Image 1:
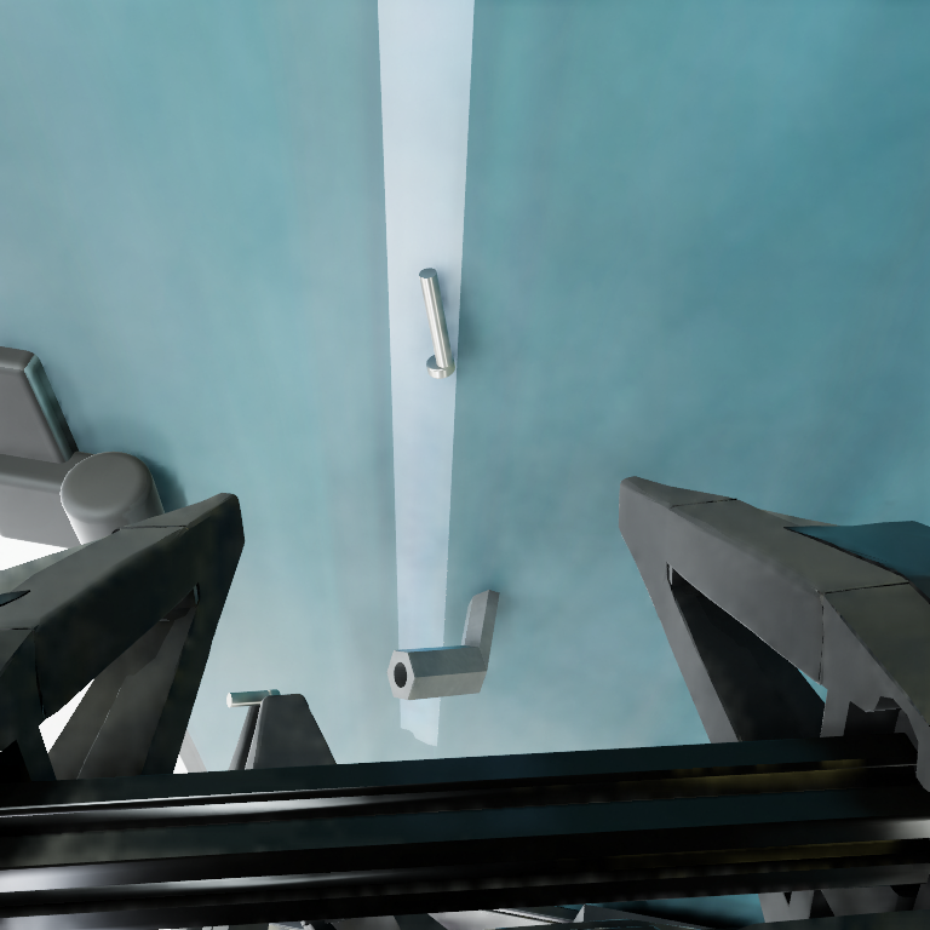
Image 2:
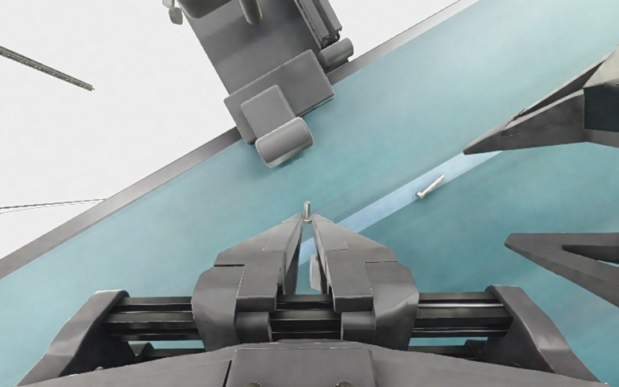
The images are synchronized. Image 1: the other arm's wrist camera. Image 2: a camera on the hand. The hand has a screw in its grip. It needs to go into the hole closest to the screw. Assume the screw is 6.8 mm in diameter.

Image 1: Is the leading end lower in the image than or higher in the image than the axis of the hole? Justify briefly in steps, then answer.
Leading end at (277, 701), hole at (400, 674)
Gap along the axis ≈ 36.0 mm
Pushed straight in, it lands at (386, 690)
Its miss has a component of 14.4 px toward the bottom of the picture
Scale that way ≈ 3.36 px/mm
Offset = 14.4 / 3.36 = 4.3 mm
So: Lower
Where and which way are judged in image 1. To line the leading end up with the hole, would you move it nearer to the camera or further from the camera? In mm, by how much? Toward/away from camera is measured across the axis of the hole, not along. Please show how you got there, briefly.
Image 1: leading end at (277, 701), hole at (400, 674)
Image 2: leading end at (307, 221), hole at (320, 258)
Let g be the gap along the axis, d the offset away from image 1's camera, and s the offset downward in image 1
s ≈ 4.3 mm
In image 1 it looks 35.4 mm out along the axis: 0.86 g + 0.52 d = 35.4
In image 2 it looks -9.6 mm across the axis (right is positive): -0.98 d - 0.18 s = -9.6
Solving: g = 35.7 mm, d = 9.0 mm
So: 9.0 mm nearer
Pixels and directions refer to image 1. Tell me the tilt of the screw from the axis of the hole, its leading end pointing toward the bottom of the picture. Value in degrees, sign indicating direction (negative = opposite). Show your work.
Leading end at (277, 701)
10 mm back along its center line: (244, 703)
If it were straight, that would be at (244, 704)
The difference has a component of 0.6 px toward the top of the picture
At about 3.67 px/mm, that's 0.6 / 3.67 = 0.2 mm
Its tail end leans asin(0.2 / 10) = 1° that way, so its leading end points toward the bottom of the picture
So: 1
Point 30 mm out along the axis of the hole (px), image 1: (309, 682)
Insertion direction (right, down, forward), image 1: [0.82, 0.06, 0.58]
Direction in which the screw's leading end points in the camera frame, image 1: [0.83, 0.07, 0.55]
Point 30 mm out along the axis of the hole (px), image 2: (321, 226)
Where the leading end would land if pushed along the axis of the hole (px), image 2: (307, 260)
